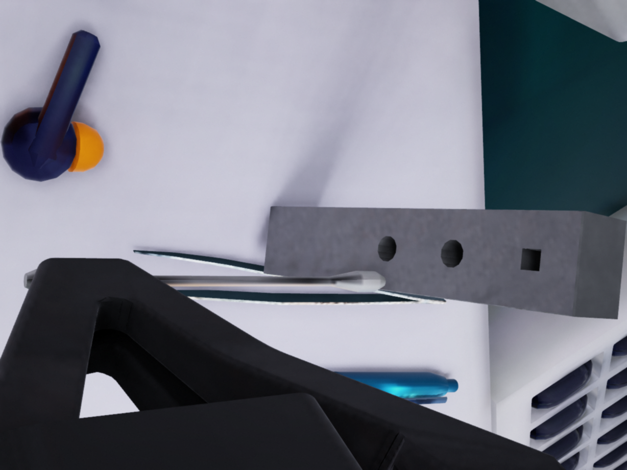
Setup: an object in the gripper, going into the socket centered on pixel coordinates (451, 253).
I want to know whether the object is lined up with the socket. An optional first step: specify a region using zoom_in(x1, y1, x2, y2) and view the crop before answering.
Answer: zoom_in(250, 140, 540, 430)
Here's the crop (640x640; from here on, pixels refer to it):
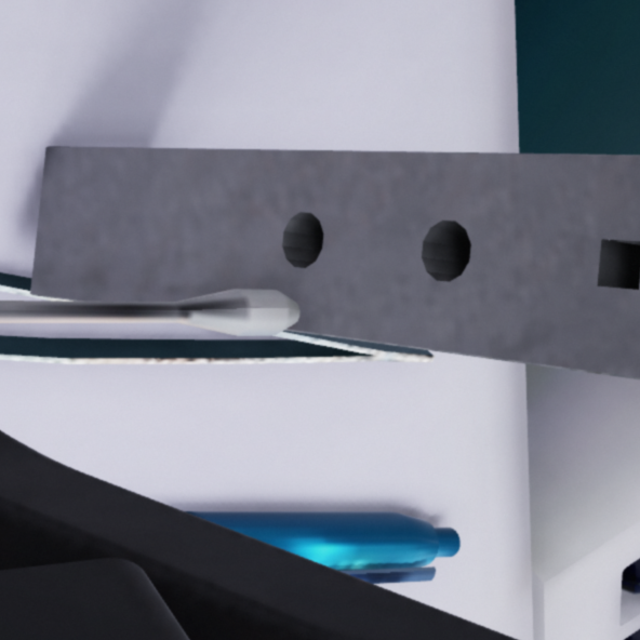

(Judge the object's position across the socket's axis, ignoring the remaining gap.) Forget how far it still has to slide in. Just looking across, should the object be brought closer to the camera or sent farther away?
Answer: closer

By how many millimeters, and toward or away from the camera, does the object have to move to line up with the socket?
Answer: 5.7 mm toward the camera.

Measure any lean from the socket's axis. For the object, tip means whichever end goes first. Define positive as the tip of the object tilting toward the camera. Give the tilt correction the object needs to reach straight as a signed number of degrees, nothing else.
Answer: -5

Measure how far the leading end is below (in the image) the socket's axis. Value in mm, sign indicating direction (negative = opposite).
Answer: 7.8

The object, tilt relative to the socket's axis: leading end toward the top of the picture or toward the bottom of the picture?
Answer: Up

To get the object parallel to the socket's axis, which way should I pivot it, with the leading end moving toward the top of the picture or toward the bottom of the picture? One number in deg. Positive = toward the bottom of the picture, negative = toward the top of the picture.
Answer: 4

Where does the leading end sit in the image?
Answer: [292, 312]

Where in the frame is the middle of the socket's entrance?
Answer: [445, 250]

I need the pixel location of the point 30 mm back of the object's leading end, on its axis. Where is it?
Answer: [26, 311]

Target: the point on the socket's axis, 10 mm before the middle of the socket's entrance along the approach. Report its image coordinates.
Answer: [380, 241]

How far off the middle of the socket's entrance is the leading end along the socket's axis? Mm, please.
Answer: 15.1 mm

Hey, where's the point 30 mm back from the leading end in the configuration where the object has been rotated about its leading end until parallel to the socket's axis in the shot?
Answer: [46, 290]

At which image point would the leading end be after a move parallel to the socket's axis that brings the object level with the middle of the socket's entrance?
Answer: [394, 321]

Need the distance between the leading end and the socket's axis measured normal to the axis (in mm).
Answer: 9.6 mm
